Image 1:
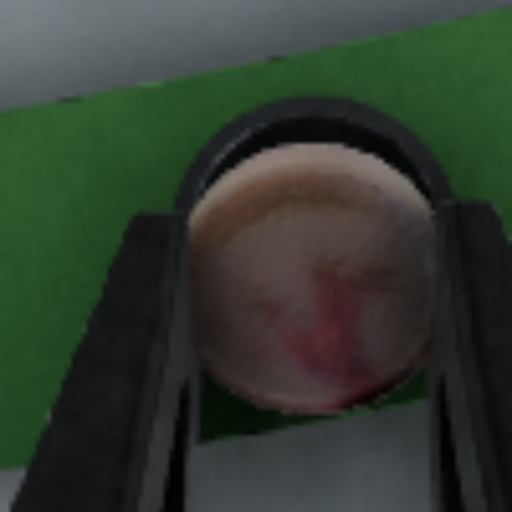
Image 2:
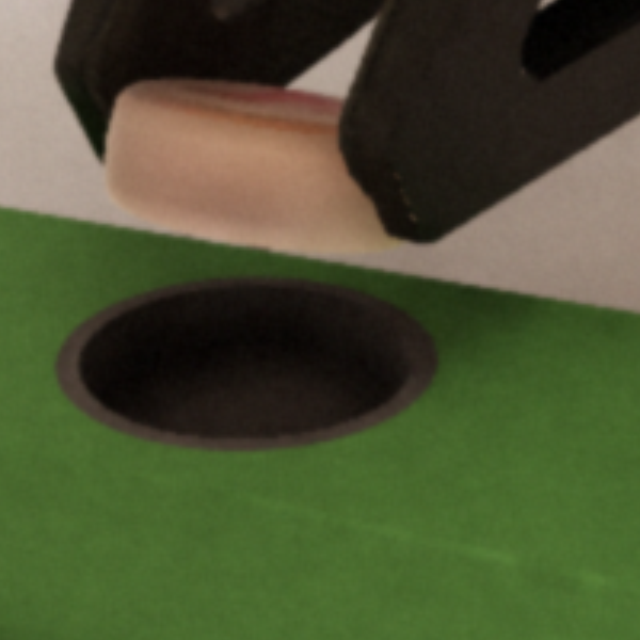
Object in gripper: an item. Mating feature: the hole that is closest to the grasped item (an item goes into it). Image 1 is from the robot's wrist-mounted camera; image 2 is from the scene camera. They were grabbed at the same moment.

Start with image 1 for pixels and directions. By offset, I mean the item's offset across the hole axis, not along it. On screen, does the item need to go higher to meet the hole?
Yes

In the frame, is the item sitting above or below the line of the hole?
Below
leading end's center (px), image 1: (313, 262)

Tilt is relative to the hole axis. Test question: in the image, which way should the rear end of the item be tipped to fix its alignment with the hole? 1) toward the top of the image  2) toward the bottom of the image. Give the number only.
1

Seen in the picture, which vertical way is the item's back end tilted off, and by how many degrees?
Down, 17°
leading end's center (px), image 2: (256, 222)
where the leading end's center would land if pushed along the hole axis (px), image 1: (314, 255)

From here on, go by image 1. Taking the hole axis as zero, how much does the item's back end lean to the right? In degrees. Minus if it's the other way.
0

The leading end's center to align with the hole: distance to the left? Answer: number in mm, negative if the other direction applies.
0.0
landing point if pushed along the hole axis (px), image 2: (257, 349)
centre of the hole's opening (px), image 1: (314, 238)
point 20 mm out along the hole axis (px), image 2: (241, 139)
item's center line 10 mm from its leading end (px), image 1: (312, 300)
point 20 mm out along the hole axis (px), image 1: (312, 248)
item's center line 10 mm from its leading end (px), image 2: (276, 102)
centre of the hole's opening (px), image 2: (244, 357)

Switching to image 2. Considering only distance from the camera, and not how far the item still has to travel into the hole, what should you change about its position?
Move it closer to the camera

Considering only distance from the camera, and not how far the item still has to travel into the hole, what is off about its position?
It is too far from the camera

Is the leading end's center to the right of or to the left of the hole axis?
right

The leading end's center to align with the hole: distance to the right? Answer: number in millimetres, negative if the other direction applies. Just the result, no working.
-1.2
